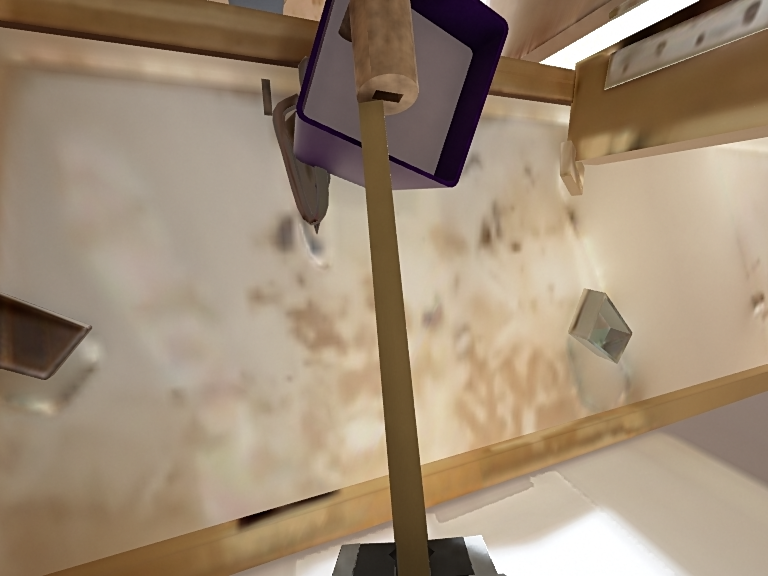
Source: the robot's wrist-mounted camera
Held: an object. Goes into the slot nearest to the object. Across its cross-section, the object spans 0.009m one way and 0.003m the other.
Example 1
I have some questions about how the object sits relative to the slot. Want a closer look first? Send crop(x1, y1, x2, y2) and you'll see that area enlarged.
crop(320, 80, 440, 200)
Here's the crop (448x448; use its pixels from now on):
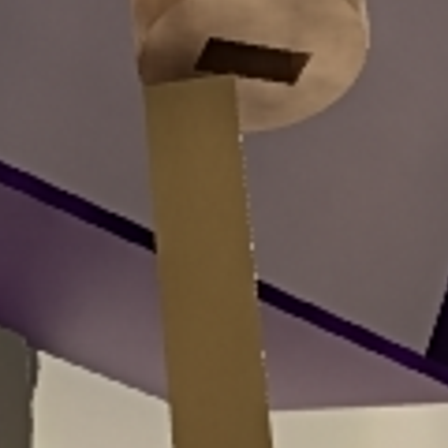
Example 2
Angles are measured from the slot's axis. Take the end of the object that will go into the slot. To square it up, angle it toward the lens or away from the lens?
Toward the lens
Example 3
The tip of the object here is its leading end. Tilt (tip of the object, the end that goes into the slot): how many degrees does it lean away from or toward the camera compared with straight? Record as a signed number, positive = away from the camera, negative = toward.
9.0°
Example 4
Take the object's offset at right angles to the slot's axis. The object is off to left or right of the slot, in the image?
Left
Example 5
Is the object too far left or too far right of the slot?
left
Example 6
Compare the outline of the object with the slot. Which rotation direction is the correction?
Clockwise
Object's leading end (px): (190, 91)
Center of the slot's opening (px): (252, 61)
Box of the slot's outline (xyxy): [193, 36, 312, 85]
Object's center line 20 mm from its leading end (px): (206, 268)
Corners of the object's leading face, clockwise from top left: (142, 86), (234, 73), (236, 96), (147, 110)
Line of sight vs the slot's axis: 55.1°
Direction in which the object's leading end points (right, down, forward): [-0.09, -0.97, 0.23]
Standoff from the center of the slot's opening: 2.4 mm
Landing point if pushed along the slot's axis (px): (188, 68)
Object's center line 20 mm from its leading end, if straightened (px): (207, 287)
